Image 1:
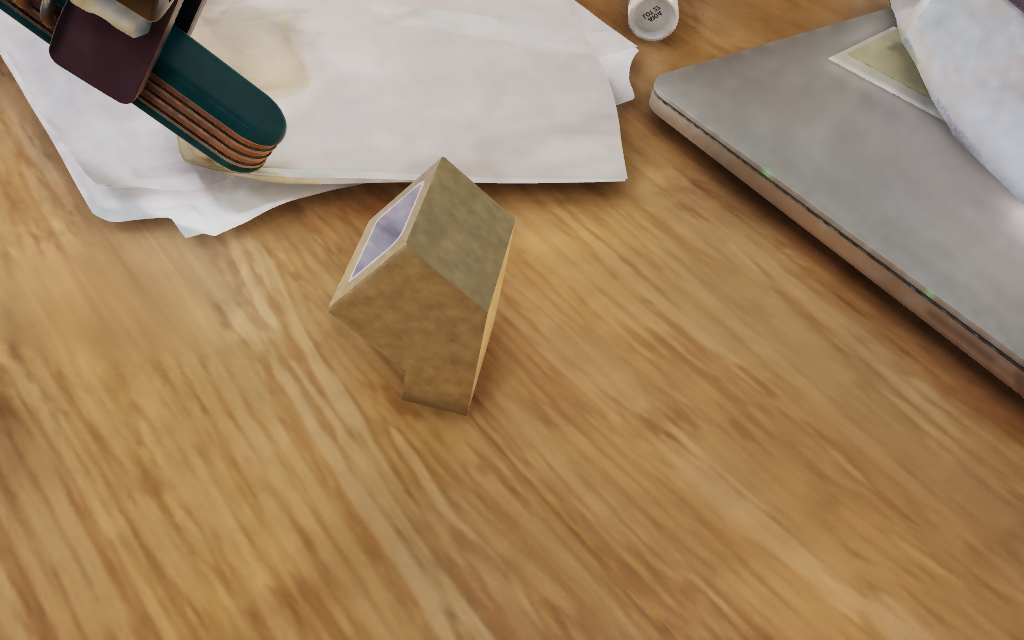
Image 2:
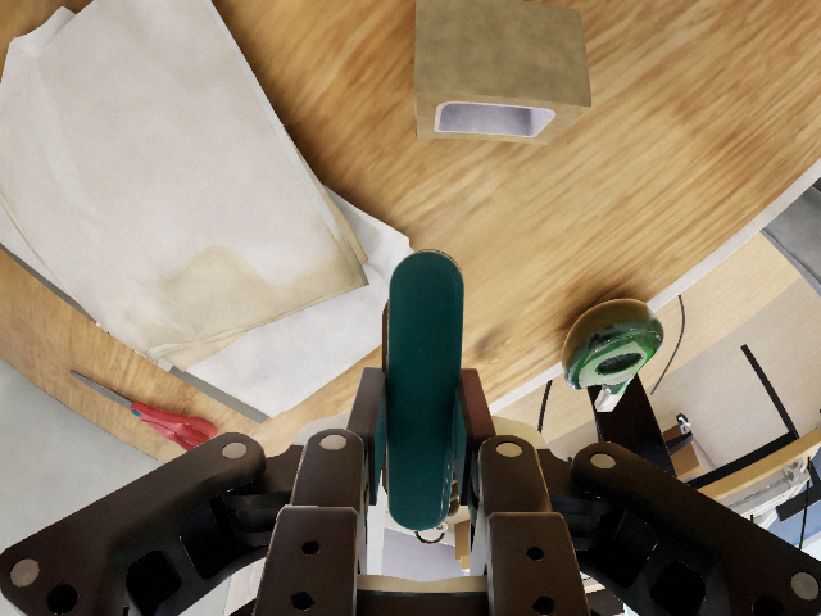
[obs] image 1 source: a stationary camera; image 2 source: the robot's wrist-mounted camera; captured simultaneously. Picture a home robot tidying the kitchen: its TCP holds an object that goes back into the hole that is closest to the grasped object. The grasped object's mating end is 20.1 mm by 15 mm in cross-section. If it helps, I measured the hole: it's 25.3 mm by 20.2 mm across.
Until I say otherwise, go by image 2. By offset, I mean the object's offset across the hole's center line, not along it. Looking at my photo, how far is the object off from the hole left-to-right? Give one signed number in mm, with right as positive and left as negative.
-16.1 mm

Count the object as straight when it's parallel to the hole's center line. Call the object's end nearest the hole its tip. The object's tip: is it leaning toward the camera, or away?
toward

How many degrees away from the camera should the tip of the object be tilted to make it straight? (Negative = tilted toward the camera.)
4°

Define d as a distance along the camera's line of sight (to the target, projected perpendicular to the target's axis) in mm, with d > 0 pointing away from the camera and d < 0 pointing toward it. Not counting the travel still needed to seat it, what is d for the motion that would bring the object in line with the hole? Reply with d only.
-14.2

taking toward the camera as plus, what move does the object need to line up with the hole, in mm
+14.2 mm
